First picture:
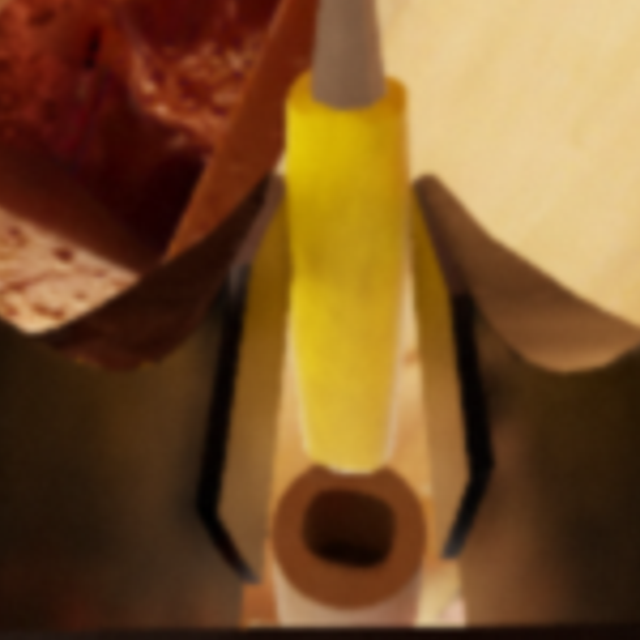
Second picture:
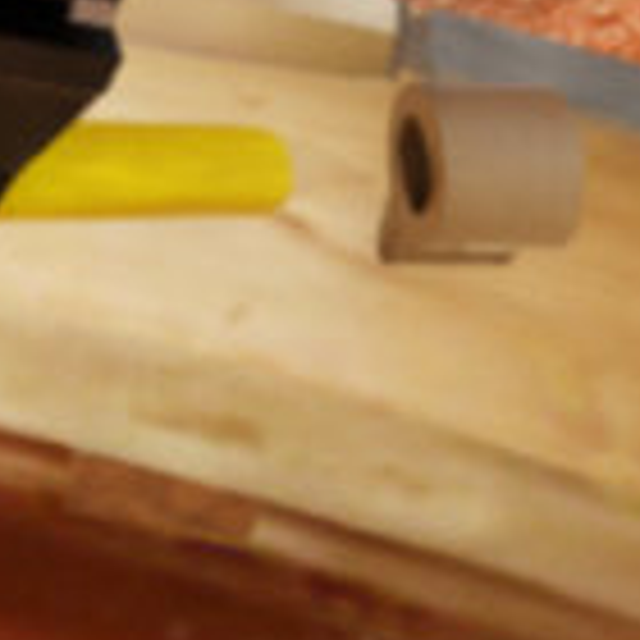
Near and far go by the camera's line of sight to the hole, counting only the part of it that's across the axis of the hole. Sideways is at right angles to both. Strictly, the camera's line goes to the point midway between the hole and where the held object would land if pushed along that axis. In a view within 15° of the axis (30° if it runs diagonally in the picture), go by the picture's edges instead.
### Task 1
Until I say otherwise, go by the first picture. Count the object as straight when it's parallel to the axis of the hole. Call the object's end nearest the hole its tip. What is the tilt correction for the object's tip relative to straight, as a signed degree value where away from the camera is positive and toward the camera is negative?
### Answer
-4°
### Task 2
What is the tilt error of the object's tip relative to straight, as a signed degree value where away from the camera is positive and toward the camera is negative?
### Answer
+4°
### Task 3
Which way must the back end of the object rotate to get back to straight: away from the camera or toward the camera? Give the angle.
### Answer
Away from the camera, 4°
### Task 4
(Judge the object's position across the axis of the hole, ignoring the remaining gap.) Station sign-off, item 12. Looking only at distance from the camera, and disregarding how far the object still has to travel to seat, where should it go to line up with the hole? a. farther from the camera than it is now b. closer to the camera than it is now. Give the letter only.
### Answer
b
